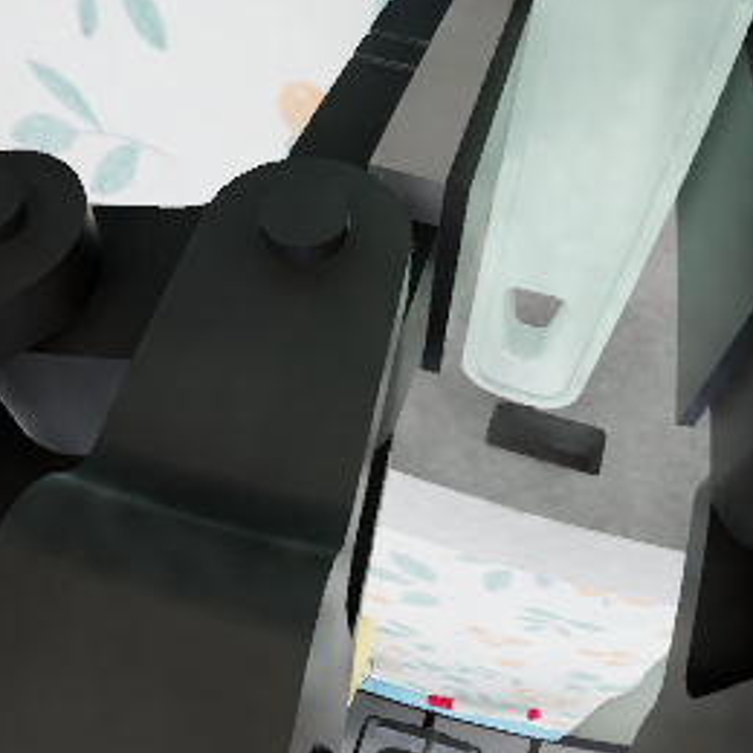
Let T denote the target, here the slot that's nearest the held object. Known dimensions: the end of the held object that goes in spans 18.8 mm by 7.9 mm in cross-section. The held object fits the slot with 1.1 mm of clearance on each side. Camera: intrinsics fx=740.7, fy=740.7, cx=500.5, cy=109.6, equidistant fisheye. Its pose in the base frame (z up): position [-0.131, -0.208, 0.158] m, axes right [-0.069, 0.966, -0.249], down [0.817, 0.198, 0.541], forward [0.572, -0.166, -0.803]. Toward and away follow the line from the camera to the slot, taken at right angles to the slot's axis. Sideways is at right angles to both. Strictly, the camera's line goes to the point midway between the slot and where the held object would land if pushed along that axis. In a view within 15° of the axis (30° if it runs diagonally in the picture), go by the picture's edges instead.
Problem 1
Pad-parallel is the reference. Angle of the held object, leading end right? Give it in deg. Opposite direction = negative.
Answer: -1.8

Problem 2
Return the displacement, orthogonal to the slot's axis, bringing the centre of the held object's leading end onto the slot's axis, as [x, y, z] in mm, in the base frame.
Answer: [0.9, 8.3, -0.3]

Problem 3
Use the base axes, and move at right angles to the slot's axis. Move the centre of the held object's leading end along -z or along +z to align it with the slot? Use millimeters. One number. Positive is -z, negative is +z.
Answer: 0.3

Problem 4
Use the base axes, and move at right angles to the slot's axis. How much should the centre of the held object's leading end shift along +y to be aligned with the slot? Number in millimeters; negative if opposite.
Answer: 8.3

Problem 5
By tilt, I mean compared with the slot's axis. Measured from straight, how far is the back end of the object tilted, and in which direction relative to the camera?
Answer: 2.9°, toward the camera

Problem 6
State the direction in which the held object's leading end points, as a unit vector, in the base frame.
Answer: [0.99, -0.12, -0.05]

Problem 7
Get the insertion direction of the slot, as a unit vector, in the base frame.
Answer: [0.99, -0.10, 0.00]
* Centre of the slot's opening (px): [547, 437]
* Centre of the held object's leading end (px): [518, 381]
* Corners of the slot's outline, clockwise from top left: [498, 398], [608, 430], [598, 476], [483, 443]
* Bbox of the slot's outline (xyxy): [483, 398, 608, 476]
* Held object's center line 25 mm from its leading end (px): [553, 292]
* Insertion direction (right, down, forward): [-0.17, 0.79, 0.59]
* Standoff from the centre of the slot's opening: 15.1 mm
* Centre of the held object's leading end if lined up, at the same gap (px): [567, 394]
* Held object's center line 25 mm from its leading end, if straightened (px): [551, 284]
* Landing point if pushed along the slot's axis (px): [502, 425]
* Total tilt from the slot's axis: 3.3°
